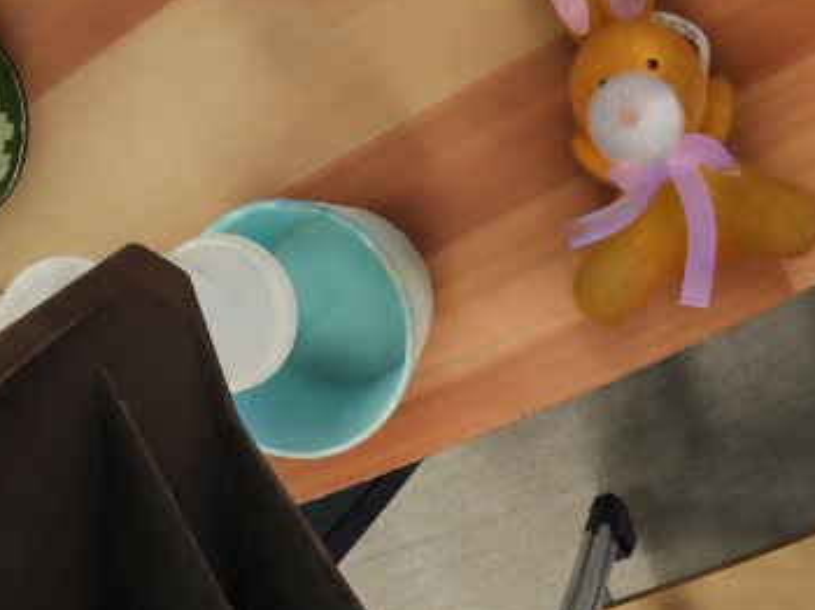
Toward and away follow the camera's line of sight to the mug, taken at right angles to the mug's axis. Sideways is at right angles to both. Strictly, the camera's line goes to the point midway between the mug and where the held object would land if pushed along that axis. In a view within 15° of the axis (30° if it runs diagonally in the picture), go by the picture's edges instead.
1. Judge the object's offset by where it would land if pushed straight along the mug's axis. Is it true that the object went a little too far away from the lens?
No

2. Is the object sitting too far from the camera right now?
No

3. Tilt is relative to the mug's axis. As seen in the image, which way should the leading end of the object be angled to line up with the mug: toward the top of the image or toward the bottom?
top

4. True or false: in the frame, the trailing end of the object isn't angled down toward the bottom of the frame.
True

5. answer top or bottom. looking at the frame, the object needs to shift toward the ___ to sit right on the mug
bottom

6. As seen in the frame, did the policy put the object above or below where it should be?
Above
